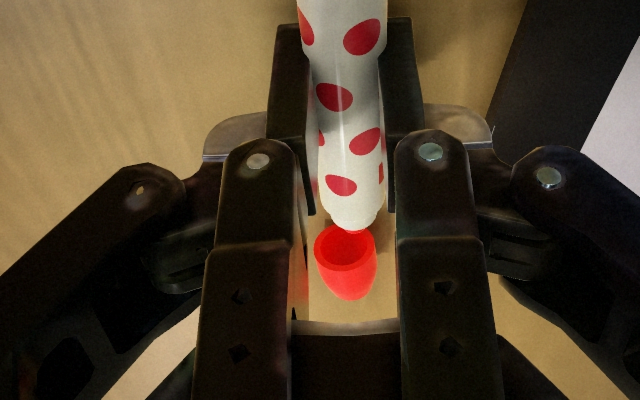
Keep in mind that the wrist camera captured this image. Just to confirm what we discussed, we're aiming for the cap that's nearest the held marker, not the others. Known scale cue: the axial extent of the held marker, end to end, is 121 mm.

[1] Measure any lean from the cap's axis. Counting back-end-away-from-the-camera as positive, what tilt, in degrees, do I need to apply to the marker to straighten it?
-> 7.3 degrees
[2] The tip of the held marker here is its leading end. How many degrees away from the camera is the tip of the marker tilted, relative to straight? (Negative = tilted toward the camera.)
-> 7.3°
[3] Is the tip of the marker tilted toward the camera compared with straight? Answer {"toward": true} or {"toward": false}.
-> {"toward": false}
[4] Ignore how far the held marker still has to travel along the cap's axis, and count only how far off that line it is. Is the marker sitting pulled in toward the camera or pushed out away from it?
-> Pushed out away from the camera, 1 mm.
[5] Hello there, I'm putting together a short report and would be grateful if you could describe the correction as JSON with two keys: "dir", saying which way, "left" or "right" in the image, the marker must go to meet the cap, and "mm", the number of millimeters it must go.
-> {"dir": "left", "mm": 4}
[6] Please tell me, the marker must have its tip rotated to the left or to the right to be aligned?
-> To the right.
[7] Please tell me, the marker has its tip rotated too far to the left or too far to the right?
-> Too far to the left.
